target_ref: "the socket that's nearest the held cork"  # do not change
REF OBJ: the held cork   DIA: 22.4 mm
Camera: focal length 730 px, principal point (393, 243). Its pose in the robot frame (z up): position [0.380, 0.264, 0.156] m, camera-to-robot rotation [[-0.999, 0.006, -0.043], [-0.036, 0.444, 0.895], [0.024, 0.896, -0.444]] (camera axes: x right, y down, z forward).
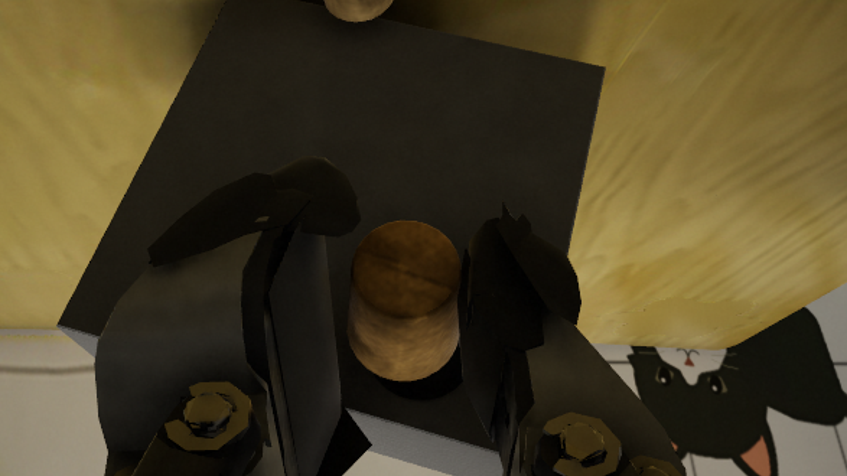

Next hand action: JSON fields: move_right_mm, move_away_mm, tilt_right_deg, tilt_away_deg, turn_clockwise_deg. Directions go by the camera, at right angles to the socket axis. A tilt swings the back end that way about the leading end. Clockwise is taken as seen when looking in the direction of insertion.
{"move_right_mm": 3.7, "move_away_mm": 0.2, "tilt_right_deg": 0, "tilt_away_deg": 2, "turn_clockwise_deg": 0}
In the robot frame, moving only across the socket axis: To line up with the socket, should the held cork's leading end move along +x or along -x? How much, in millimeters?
3.7 mm -x
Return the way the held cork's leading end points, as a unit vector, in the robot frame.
[-0.03, 1.00, -0.03]
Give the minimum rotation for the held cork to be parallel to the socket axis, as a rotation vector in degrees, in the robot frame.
[2, 0, 0]
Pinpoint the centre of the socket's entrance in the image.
(420, 346)
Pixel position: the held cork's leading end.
(403, 326)
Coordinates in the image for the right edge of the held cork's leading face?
(460, 330)
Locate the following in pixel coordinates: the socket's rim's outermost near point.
(417, 400)
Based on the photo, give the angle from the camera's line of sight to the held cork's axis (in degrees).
18
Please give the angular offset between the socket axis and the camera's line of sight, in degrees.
18
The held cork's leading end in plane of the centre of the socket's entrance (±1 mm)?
No
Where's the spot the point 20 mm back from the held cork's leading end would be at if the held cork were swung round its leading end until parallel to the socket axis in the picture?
(404, 287)
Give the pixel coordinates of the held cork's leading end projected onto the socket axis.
(422, 326)
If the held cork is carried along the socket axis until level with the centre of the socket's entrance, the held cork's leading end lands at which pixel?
(403, 346)
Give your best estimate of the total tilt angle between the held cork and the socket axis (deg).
2
